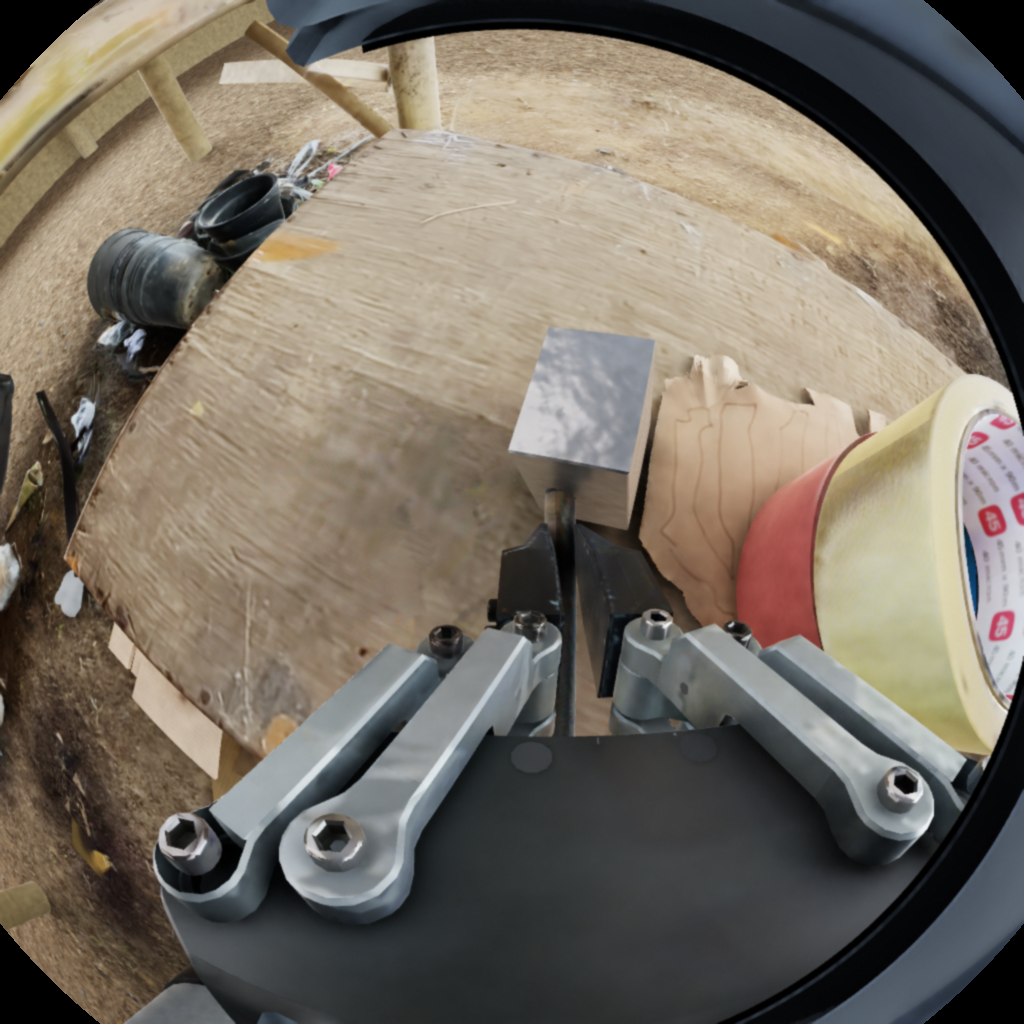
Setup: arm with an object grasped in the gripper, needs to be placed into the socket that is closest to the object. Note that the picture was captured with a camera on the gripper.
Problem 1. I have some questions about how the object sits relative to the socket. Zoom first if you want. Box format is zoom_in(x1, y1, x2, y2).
zoom_in(480, 460, 610, 590)
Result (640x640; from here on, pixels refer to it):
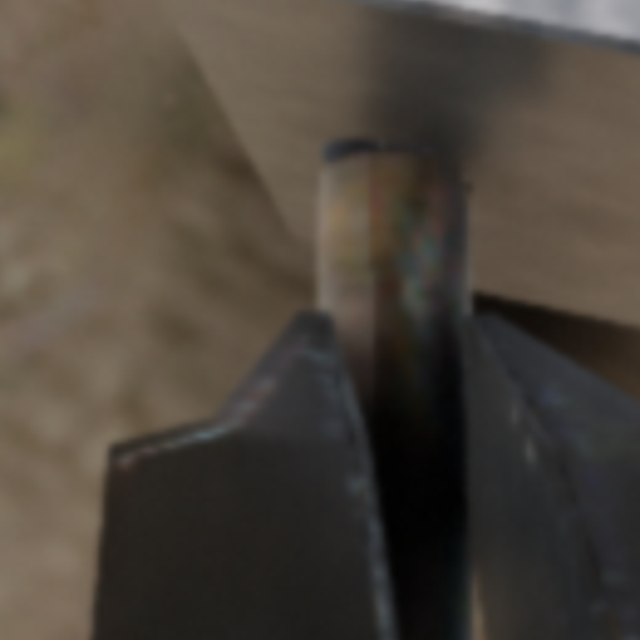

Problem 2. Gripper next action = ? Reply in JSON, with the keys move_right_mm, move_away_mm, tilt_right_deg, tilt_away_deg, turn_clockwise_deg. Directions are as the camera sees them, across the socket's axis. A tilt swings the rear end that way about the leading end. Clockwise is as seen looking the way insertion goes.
{"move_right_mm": 0.4, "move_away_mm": 5.1, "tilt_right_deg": -15, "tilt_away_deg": 0, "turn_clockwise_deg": 0}

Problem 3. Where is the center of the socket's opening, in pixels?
x=395, y=170

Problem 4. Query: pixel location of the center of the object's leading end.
x=393, y=157

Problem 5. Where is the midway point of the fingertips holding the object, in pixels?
x=388, y=346

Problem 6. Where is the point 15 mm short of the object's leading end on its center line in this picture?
x=395, y=397

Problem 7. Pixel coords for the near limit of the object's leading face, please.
x=399, y=134

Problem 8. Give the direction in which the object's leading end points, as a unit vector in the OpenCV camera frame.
[0.02, -0.97, 0.26]

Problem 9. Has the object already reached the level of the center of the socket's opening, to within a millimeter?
yes

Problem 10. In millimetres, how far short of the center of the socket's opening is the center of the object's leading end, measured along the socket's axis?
0.8 mm

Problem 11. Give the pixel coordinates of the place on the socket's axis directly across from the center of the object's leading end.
x=392, y=182

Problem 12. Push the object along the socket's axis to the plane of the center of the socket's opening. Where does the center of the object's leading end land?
x=396, y=145
